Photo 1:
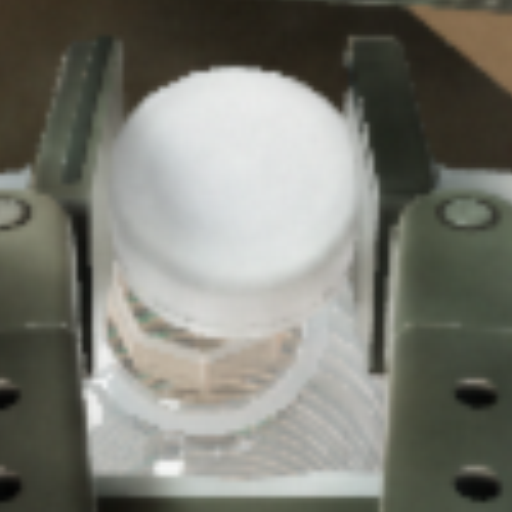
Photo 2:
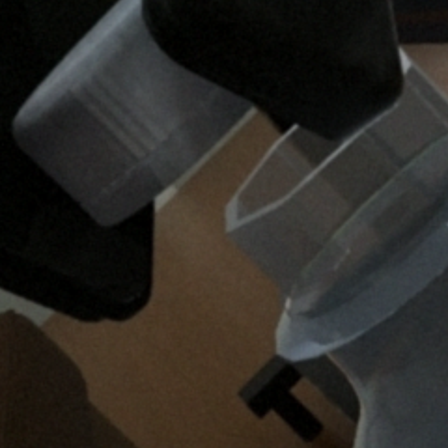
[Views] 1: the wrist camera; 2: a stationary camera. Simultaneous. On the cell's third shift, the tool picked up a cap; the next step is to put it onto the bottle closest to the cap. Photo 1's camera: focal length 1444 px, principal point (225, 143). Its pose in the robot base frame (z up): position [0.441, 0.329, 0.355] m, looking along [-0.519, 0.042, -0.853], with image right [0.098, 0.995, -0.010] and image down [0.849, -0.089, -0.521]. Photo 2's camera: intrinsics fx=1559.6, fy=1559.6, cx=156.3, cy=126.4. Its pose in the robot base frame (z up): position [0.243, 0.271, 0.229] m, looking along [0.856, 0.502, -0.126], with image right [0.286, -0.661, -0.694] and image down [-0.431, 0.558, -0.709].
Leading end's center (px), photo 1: (235, 225)
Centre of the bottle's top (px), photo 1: (200, 272)
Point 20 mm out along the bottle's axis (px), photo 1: (195, 189)
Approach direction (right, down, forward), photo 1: [0.01, 0.52, 0.85]
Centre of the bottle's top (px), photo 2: (314, 138)
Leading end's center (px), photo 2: (214, 110)
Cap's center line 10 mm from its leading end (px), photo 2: (134, 31)
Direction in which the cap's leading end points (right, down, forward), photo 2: [0.71, 0.69, 0.12]
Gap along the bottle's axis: 7.9 mm
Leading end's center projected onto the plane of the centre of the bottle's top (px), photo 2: (275, 173)
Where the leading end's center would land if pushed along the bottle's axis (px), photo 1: (235, 256)
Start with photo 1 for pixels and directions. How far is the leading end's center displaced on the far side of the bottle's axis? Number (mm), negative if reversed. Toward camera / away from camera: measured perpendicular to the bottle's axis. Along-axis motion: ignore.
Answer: 2.0
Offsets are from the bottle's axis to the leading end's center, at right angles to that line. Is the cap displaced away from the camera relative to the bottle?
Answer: Yes
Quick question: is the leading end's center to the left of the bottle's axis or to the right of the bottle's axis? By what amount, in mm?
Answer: Right, 4.3 mm
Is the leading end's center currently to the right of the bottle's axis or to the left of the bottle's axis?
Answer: Right
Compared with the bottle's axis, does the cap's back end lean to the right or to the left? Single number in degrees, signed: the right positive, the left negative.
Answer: 1
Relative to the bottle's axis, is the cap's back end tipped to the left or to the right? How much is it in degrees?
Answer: Right, 1°
